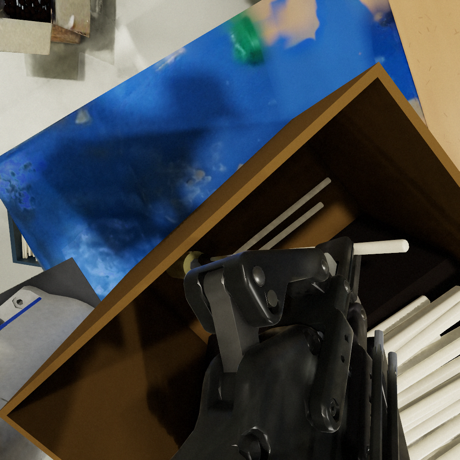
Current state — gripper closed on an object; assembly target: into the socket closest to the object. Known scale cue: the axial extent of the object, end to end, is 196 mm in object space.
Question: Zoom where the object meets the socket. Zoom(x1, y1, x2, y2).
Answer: zoom(140, 210, 240, 310)
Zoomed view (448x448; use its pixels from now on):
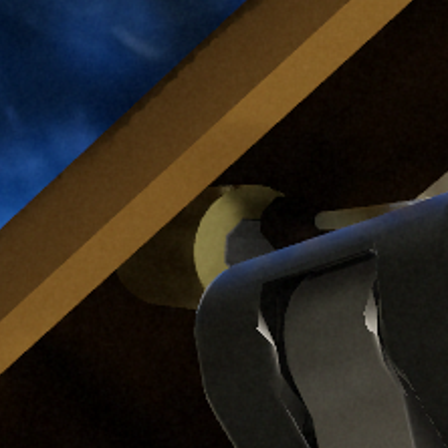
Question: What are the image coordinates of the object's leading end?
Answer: (274, 224)
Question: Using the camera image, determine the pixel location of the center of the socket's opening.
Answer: (253, 250)
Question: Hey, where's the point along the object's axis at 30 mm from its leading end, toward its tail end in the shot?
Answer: (348, 219)
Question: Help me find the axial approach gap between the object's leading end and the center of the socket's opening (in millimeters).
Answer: 2 mm
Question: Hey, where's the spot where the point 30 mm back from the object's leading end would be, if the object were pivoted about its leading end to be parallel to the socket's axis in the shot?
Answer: (340, 224)
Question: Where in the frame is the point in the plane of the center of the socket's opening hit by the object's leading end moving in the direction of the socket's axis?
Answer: (269, 224)
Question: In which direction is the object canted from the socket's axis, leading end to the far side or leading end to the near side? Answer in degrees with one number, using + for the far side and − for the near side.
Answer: -3.4
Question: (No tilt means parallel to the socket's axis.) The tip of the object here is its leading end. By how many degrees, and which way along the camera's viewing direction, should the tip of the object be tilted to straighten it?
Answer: 3.4° away from the camera
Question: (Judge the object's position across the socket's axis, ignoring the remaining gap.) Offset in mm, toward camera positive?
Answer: -4 mm
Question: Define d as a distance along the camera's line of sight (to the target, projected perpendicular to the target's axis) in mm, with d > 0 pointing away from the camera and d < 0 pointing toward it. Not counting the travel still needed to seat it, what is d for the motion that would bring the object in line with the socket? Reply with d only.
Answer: -4
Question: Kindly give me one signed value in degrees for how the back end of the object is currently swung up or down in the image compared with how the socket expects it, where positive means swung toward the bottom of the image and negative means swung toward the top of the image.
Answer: -2.1°
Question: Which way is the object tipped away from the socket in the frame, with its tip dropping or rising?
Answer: dropping
